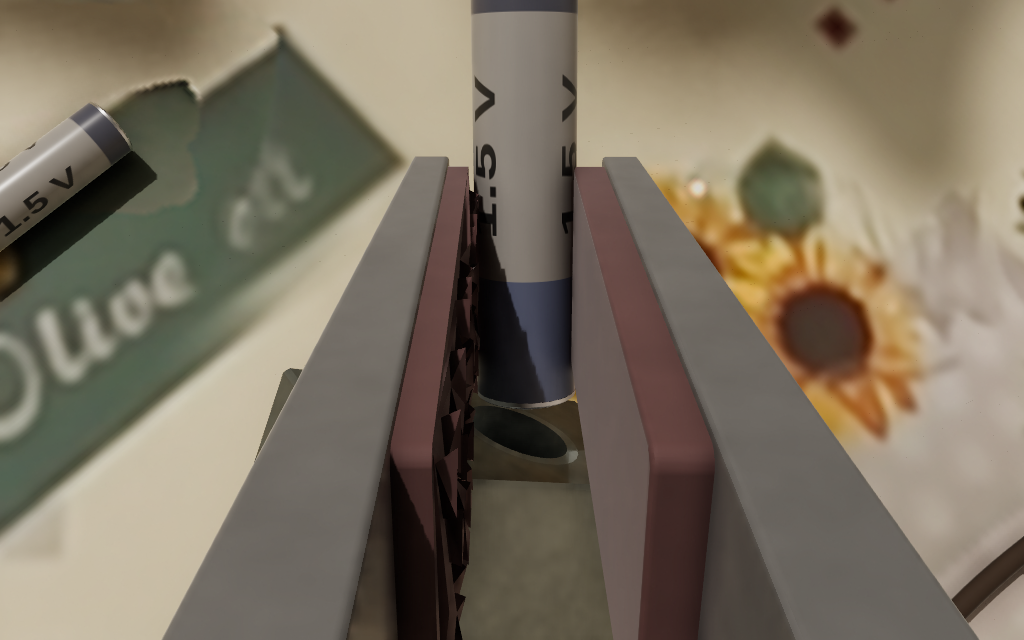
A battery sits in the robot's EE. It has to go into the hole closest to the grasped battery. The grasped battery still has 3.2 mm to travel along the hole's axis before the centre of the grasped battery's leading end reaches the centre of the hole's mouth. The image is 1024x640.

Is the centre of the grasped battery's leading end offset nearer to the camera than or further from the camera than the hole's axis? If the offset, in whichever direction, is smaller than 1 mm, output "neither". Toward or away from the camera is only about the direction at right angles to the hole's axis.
neither
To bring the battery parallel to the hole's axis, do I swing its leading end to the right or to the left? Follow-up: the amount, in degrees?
20.7° left
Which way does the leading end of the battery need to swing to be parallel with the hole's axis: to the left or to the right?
Left
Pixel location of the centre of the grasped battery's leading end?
(526, 404)
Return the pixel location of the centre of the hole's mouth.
(517, 430)
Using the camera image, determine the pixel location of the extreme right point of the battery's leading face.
(574, 406)
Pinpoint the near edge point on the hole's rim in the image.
(510, 449)
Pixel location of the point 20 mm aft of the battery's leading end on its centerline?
(525, 215)
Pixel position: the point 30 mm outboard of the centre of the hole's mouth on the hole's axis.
(623, 164)
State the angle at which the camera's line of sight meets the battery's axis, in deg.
70.8
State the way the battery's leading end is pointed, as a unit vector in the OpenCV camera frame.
[0.01, 0.97, 0.24]
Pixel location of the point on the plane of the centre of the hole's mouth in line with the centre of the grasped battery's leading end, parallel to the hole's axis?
(515, 431)
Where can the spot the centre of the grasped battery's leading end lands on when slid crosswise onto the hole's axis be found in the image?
(528, 404)
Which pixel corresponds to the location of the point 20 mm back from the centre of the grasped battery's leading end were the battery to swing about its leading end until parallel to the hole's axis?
(596, 228)
